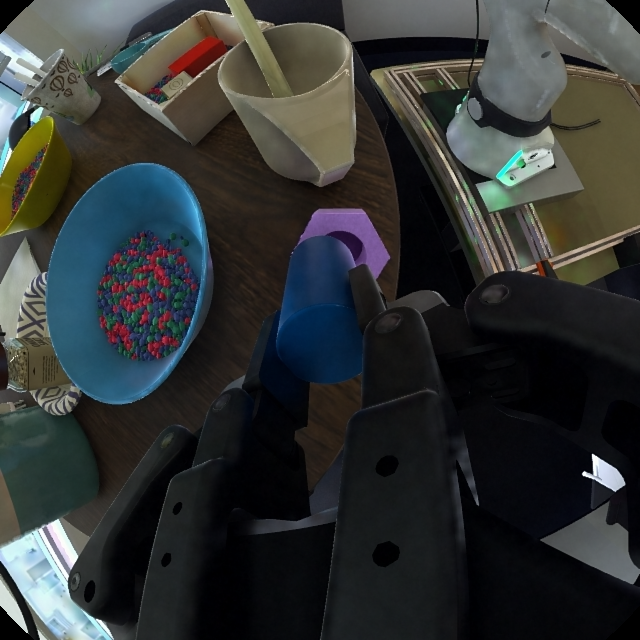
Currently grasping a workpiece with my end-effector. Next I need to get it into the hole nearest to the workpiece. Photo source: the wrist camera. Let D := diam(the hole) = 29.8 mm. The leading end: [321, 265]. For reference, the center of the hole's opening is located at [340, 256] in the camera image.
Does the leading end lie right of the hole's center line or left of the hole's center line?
left
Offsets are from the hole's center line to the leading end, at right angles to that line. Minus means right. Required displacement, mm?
-8.1 mm
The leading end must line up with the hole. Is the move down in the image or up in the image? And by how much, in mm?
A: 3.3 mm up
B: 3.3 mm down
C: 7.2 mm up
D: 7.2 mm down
B
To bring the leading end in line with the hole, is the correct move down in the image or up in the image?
down
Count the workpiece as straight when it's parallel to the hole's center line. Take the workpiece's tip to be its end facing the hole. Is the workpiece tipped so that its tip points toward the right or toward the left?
Its tip points toward the left.
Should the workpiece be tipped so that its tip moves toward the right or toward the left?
Its tip should move toward the right.
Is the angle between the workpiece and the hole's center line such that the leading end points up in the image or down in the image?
up
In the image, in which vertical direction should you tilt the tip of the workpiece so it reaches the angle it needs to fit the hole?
Down
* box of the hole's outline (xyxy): [313, 230, 366, 282]
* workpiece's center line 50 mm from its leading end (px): [326, 329]
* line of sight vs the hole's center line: 13°
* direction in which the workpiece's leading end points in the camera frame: [-0.02, -0.55, 0.83]
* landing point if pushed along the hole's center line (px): [325, 250]
